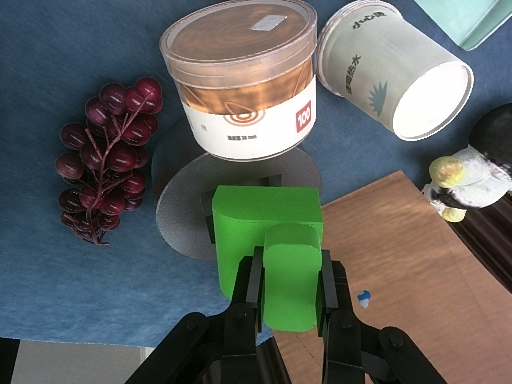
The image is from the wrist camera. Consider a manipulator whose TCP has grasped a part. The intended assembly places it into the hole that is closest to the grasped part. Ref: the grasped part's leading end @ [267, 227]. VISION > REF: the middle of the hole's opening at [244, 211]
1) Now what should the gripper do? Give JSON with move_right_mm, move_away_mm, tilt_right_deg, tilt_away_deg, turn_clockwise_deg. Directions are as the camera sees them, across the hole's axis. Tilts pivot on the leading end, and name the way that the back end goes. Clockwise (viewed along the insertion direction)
{"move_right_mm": -11.4, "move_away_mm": 23.0, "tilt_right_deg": 17, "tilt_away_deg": 23, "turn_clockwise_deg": -3}
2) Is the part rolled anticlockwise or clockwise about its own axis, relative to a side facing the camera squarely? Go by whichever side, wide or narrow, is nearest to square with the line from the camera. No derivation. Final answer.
Anticlockwise
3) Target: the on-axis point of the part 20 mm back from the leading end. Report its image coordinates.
[265, 246]
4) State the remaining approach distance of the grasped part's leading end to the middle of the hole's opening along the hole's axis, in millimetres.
40 mm
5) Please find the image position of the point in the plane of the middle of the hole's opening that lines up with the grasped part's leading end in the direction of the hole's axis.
[250, 187]
